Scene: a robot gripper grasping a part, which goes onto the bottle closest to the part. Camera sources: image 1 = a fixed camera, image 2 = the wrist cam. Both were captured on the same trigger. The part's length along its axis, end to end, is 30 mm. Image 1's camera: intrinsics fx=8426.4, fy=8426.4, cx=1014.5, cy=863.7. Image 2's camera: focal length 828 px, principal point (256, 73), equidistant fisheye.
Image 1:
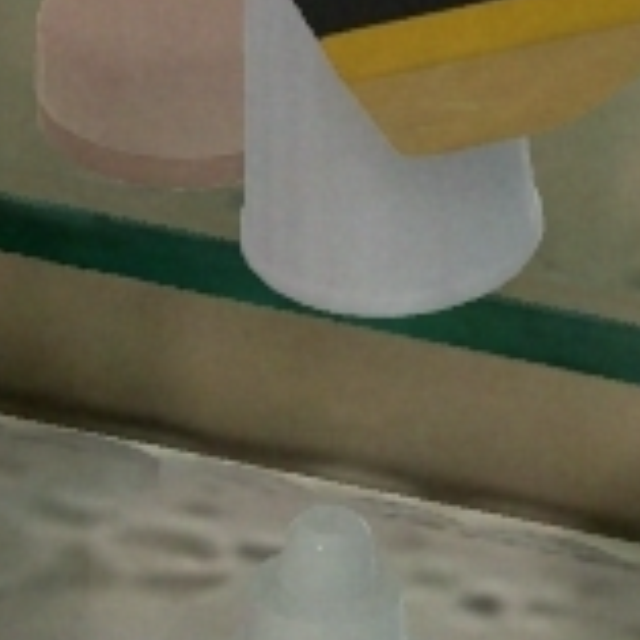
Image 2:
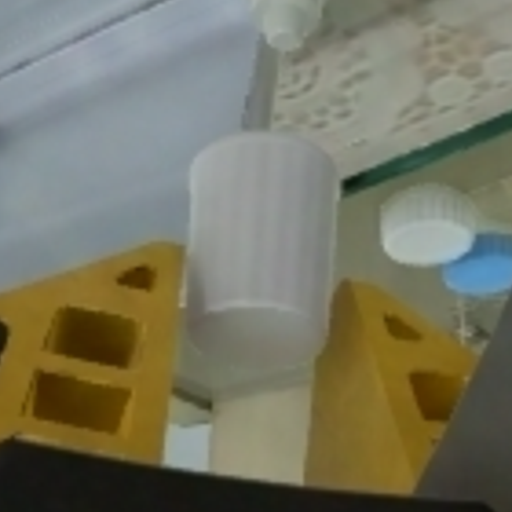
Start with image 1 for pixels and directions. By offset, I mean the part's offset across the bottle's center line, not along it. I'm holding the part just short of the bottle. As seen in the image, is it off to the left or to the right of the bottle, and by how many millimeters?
To the right, 4.2 mm

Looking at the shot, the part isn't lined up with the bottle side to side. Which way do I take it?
Left

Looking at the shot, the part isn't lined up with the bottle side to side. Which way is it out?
Right

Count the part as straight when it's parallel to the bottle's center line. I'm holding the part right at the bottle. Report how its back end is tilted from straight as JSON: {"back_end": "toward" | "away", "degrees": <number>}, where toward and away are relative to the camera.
{"back_end": "toward", "degrees": 3.0}

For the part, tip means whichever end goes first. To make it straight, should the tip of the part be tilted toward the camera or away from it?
The tip should be tilted 3.0° toward the camera.

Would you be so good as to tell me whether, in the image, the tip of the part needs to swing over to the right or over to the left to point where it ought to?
It needs to swing 5.5° over to the left.

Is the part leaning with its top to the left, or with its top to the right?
Top to the left

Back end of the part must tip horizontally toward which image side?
Right
